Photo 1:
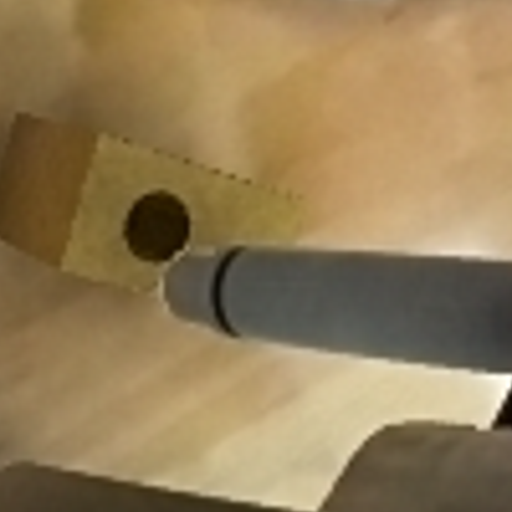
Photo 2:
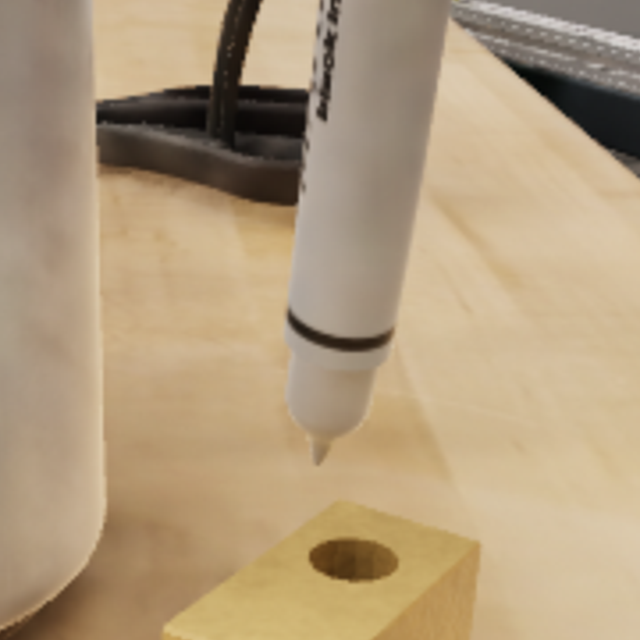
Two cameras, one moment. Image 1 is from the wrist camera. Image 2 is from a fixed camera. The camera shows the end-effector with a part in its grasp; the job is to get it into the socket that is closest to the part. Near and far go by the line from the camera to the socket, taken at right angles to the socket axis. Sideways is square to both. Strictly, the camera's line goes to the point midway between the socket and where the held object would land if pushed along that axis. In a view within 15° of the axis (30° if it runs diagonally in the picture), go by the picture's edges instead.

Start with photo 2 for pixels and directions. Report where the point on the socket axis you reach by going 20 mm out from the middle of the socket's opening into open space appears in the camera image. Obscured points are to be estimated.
[366, 375]
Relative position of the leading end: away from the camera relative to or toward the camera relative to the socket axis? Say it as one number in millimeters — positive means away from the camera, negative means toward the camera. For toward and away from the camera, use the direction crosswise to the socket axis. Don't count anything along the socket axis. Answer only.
5.5
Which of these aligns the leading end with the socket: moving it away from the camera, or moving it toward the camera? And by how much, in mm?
5.5 mm toward
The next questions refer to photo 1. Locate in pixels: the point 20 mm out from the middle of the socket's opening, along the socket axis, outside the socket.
[238, 256]
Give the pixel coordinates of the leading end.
[153, 284]
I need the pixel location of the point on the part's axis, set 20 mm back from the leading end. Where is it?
[268, 294]
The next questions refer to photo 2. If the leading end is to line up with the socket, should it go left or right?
right
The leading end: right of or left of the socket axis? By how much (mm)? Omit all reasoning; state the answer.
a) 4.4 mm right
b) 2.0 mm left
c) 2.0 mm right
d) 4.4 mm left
d
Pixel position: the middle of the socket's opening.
[353, 559]
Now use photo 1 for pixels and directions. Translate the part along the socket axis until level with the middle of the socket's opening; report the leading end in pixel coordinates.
[125, 271]
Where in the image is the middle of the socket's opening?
[157, 227]
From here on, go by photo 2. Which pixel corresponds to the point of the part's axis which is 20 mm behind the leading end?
[344, 292]
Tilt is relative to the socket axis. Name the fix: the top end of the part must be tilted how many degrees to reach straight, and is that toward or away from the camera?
13 degrees away from the camera
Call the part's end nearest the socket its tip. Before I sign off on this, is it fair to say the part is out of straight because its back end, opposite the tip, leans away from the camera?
No
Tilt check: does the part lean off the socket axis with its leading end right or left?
left
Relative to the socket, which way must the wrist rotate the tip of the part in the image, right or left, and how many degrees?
Right, 5 degrees
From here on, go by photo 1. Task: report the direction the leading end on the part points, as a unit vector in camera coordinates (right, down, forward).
[-0.80, 0.06, 0.60]
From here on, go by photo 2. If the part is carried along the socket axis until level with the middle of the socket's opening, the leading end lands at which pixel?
[313, 532]
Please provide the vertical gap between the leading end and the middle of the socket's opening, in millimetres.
8.0
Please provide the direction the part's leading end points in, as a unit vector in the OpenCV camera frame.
[-0.16, 0.70, 0.69]
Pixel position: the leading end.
[317, 463]
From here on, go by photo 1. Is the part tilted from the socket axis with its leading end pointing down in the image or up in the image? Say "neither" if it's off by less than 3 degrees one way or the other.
down
